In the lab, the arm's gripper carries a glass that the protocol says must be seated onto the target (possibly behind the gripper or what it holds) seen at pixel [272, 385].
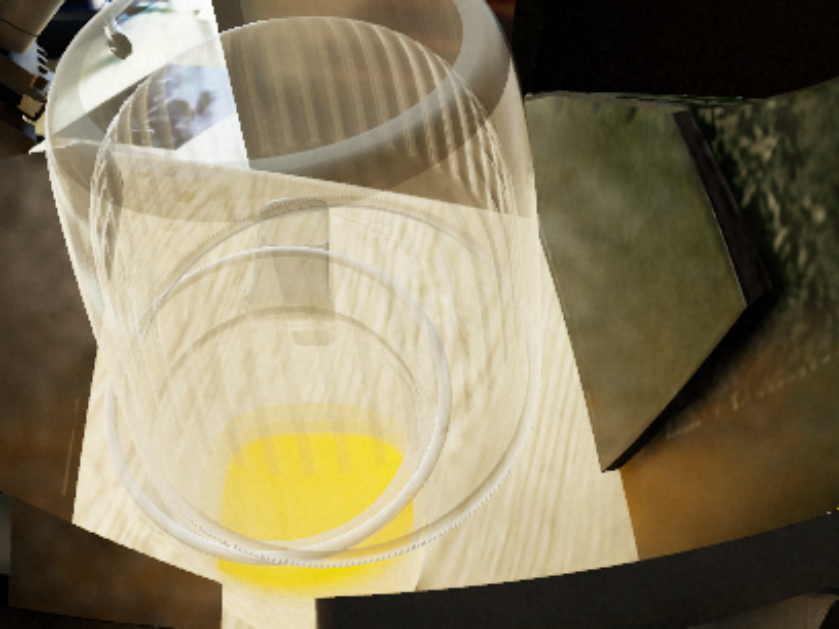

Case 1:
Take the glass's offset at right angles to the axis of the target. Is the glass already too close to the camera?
No
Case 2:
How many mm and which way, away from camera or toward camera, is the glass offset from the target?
2.3 mm away from the camera.
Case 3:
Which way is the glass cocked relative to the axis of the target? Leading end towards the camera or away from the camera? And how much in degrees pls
1.4 degrees towards
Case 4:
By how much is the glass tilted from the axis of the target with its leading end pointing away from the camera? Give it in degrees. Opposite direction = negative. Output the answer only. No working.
-1.4
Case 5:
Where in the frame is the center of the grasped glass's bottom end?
(328, 357)
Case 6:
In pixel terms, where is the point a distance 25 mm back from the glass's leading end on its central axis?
(316, 289)
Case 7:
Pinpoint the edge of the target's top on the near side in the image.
(304, 561)
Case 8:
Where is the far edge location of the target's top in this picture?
(246, 247)
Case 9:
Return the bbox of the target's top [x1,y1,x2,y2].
[101, 243, 451, 564]
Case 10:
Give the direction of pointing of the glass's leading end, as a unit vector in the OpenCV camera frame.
[0.17, 0.57, 0.81]
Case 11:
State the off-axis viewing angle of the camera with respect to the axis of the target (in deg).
27.1
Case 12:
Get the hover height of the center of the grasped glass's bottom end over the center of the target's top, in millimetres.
2.5
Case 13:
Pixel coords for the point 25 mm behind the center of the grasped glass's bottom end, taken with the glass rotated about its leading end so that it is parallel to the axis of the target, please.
(320, 291)
